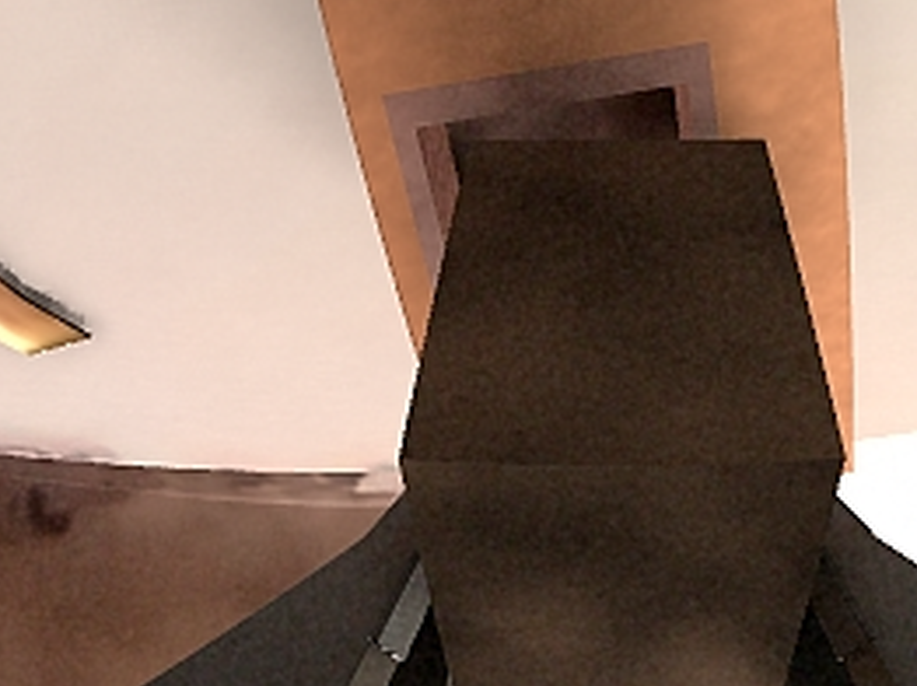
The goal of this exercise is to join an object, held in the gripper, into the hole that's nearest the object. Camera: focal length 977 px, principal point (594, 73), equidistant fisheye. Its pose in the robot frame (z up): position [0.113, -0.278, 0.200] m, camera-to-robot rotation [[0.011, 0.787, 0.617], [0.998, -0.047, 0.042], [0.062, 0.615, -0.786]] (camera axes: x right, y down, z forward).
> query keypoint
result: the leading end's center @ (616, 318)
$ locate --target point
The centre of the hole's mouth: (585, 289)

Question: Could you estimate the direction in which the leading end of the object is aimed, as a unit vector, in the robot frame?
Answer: [0.20, 0.07, -0.98]
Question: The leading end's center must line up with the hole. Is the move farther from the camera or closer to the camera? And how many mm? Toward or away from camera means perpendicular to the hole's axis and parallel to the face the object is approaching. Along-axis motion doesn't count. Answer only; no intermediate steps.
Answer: Closer, 1 mm
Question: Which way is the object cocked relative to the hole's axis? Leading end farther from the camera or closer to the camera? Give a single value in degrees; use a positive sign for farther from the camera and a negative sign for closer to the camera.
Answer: -6
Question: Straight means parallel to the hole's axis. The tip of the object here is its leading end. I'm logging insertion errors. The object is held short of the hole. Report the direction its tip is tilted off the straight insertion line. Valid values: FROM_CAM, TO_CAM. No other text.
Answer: TO_CAM
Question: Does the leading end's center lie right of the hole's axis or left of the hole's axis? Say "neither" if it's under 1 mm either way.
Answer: Right
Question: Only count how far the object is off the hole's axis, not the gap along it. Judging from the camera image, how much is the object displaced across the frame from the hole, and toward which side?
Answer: 6 mm toward the right
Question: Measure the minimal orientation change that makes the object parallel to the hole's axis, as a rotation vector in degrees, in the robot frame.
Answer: [-4, -6, -1]
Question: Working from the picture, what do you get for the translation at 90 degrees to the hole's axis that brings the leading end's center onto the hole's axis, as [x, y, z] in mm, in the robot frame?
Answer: [-0.5, -5.6, -0.1]
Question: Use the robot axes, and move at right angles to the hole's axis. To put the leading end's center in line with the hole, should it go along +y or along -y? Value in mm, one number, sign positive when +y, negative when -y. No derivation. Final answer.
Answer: -6
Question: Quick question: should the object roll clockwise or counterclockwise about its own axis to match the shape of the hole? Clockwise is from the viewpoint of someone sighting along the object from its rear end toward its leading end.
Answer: Counterclockwise
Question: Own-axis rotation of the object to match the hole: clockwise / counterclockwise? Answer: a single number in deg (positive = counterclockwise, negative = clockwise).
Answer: 8
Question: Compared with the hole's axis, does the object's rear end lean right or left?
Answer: Left
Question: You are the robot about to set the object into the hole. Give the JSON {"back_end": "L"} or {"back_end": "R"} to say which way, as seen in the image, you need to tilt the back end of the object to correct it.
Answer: {"back_end": "R"}
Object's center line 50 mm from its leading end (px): (618, 528)
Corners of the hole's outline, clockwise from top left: (415, 127), (687, 83), (726, 417), (501, 452)
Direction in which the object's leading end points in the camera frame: [0.01, -0.45, 0.89]
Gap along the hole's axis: 10 mm
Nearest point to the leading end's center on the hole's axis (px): (587, 318)
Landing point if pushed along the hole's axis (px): (612, 289)
